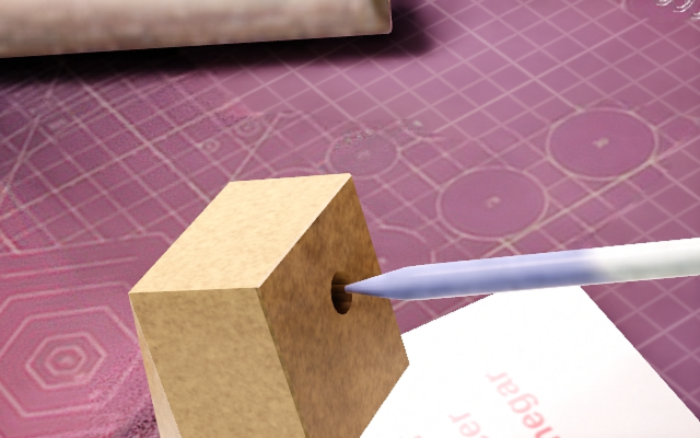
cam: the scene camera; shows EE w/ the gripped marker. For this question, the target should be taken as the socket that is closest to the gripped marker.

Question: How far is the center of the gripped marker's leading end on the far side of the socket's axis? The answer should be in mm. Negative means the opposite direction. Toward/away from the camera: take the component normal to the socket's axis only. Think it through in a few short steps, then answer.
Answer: Leading end at x=346, y=289, socket at x=341, y=292
Gap along the axis ≈ 2.6 mm
Pushed straight in, it lands at x=335, y=289
Its miss has a component of 6.1 px towards the camera
Scale that way ≈ 2.31 px/mm
Offset = 6.1 / 2.31 = 2.6 mm
So: -2.6
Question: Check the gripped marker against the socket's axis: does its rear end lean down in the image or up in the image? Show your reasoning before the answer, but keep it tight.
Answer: Leading end at x=346, y=289
50 mm back along its center line: x=567, y=268
If it were straight, that would be at x=570, y=279
The difference has a component of 11.2 px up in the image
At about 5.12 px/mm, that's 11.2 / 5.12 = 2.2 mm
Its rear end leans asin(2.2 / 50) = 3° that way, so its leading end points down in the image
So: Up
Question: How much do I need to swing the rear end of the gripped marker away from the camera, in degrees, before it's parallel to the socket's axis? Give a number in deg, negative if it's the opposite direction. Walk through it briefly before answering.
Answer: Leading end at x=346, y=289
50 mm back along its center line: x=567, y=268
If it were straight, that would be at x=570, y=279
The difference has a component of 2.9 px towards the camera
At about 1.96 px/mm, that's 2.9 / 1.96 = 1.5 mm
Its rear end leans asin(1.5 / 50) = 2° that way, so its leading end points away from the camera
So: 2
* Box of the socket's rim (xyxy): [330, 269, 352, 314]
